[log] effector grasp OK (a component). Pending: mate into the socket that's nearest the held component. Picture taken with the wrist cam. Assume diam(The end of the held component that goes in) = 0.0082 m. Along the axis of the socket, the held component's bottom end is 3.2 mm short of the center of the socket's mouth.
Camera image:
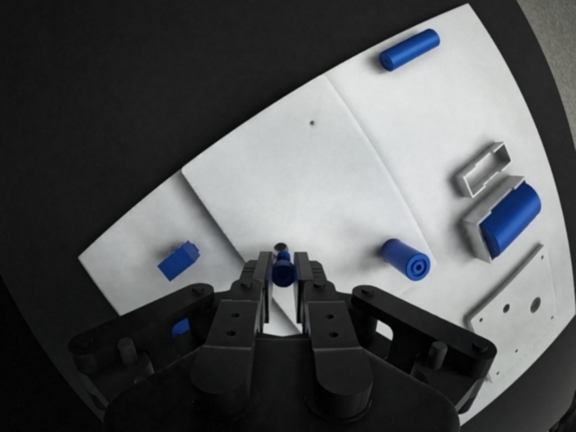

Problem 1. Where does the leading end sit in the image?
(283, 257)

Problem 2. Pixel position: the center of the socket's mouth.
(280, 250)

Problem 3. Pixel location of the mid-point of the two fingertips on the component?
(283, 273)

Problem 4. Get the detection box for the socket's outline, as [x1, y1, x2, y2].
[273, 242, 288, 257]

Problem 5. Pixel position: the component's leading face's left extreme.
(276, 258)

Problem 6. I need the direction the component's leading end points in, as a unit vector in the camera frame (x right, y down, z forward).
[-0.01, -0.22, 0.98]

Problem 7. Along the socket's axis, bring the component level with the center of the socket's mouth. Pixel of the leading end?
(283, 255)

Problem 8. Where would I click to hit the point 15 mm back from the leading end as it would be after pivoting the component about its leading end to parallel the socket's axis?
(285, 264)

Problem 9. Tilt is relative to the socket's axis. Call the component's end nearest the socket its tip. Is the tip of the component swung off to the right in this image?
Yes.

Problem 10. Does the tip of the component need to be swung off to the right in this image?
No.

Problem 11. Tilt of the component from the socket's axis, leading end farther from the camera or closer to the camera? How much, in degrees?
4 degrees closer

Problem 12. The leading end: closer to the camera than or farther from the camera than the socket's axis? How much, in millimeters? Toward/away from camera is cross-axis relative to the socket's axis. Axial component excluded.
3.8 mm farther

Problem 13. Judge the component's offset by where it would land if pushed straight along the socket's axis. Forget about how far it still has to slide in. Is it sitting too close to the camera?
No
